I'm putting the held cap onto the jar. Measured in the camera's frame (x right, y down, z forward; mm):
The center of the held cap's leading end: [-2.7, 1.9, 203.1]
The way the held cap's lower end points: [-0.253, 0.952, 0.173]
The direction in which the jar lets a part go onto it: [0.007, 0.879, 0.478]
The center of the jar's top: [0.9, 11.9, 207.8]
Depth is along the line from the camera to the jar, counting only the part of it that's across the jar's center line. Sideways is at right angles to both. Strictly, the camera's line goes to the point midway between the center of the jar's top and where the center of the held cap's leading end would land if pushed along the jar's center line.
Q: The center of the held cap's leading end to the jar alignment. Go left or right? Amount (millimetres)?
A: 3 mm right

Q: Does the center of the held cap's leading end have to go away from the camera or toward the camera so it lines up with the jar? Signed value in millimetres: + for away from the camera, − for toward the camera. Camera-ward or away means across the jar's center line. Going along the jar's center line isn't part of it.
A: -1

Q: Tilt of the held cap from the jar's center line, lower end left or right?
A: left

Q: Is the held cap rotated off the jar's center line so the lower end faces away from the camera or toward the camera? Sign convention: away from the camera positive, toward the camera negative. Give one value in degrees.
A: -18
